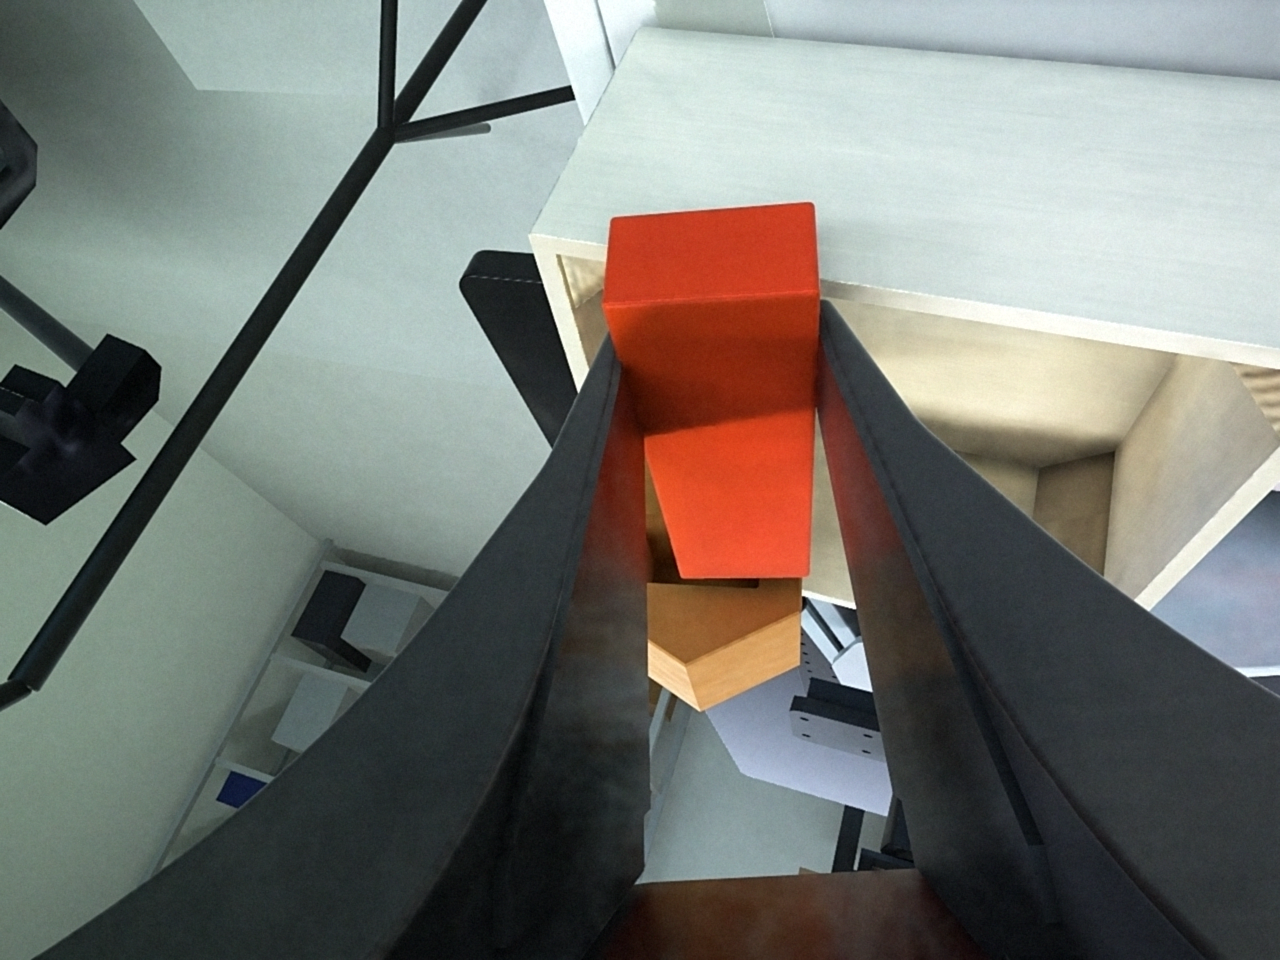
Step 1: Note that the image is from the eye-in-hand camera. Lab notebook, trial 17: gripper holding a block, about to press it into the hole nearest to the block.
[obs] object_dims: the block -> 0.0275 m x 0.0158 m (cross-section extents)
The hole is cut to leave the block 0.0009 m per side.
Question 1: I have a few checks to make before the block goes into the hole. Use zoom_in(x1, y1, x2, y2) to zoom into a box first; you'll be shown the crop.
zoom_in(510, 130, 1070, 690)
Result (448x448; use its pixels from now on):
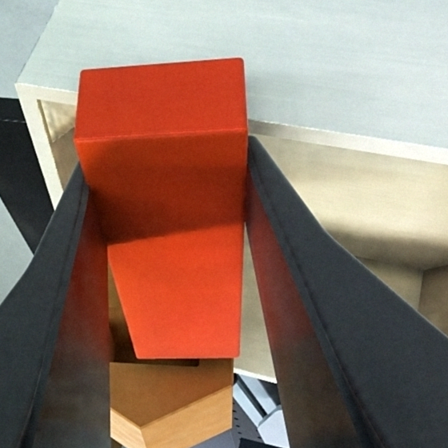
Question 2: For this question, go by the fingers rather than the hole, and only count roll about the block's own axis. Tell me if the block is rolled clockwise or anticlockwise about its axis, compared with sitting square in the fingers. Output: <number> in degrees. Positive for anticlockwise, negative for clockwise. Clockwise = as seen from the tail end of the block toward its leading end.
-5.0
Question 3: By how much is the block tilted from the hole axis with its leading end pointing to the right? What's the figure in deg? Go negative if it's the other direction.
0.2
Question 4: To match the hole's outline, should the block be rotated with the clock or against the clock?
with
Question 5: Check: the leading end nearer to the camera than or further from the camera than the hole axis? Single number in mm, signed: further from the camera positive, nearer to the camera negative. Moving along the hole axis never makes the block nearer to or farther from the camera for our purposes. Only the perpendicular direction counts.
-3.7
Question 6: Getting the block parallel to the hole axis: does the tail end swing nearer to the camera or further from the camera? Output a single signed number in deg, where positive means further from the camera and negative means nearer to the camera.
1.0
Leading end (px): [187, 332]
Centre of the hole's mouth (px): [149, 335]
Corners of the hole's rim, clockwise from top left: [102, 306], [202, 310], [199, 367], [95, 361]
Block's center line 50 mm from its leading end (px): [175, 232]
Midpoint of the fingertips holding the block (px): [162, 158]
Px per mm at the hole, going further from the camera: 3.2
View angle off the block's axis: 24.9°
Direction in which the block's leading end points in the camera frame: [0.15, 0.48, 0.86]
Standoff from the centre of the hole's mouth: 6.0 mm
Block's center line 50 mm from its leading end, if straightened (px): [175, 229]
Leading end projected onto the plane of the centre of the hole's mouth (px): [188, 341]
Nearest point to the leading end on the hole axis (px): [147, 326]
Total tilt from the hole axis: 1.0°
